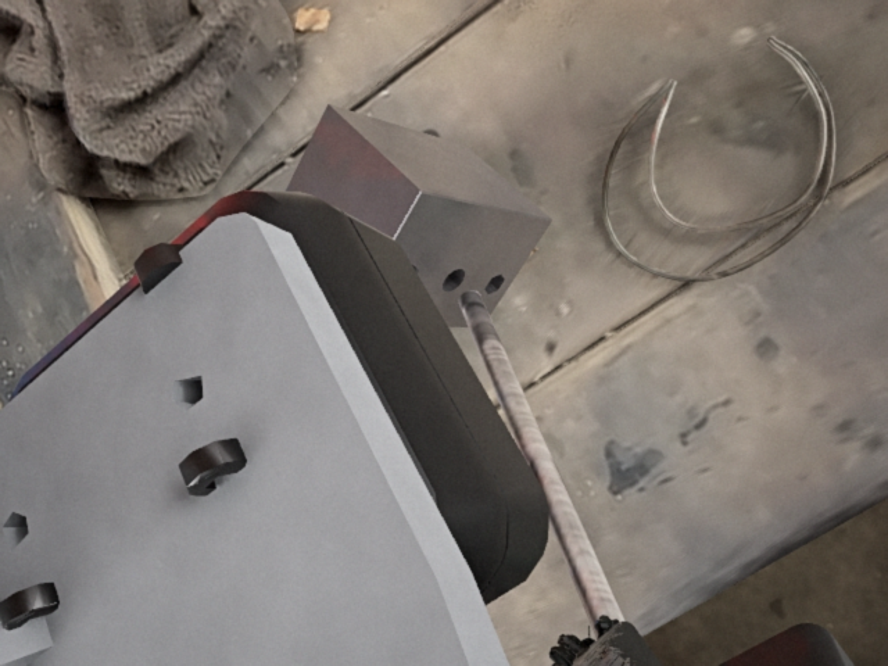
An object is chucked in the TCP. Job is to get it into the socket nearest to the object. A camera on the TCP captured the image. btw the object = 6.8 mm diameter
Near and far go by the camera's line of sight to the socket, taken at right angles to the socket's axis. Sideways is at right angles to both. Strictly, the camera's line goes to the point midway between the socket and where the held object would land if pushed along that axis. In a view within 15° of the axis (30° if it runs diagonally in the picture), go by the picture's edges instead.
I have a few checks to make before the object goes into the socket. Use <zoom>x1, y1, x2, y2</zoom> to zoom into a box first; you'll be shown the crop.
<zoom>440, 250, 600, 410</zoom>
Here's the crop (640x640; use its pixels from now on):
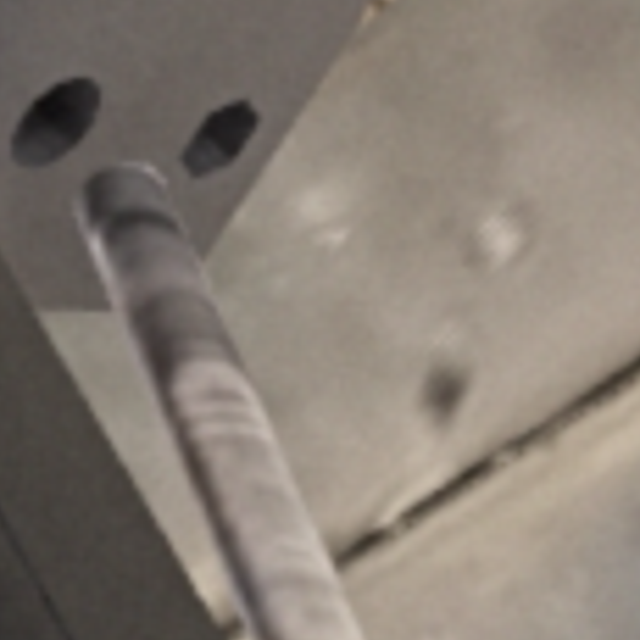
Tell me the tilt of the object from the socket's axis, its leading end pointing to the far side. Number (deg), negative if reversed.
18
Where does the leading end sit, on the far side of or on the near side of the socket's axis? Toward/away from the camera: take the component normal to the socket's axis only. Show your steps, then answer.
Leading end at x=119, y=198, socket at x=56, y=123
Gap along the axis ≈ 6.6 mm
Pushed straight in, it lands at x=64, y=143
Its miss has a component of 20.1 px to the far side
Scale that way ≈ 7.2 px/mm
Offset = 20.1 / 7.2 = 2.8 mm
=> far side
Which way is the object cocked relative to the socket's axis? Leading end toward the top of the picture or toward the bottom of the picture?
up
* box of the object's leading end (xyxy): [75, 162, 163, 233]
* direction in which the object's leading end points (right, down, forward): [-0.25, -0.66, 0.70]
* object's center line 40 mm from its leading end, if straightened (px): x=487, y=565
